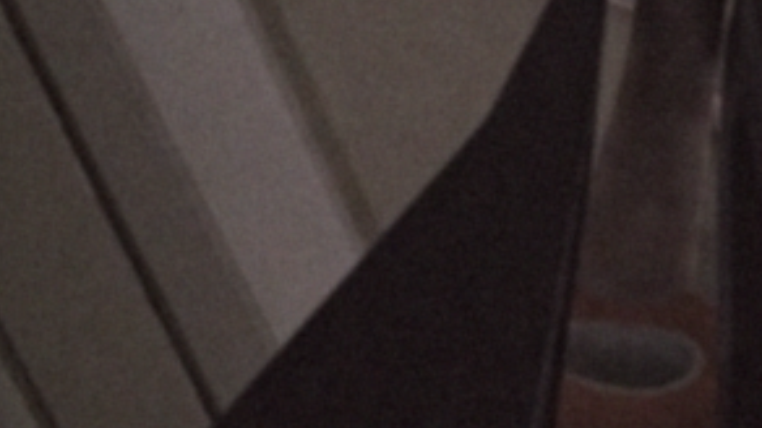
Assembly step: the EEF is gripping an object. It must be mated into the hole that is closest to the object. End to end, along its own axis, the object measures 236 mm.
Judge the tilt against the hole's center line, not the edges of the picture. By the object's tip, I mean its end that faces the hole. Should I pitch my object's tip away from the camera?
No.

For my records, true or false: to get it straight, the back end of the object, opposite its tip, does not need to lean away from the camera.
False

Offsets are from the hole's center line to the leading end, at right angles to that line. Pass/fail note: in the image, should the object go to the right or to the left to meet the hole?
To the left

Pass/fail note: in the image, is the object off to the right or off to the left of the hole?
Off to the right

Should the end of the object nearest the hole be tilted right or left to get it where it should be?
right

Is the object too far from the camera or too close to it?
Too far from the camera, by 6 mm.

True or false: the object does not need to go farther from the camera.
True
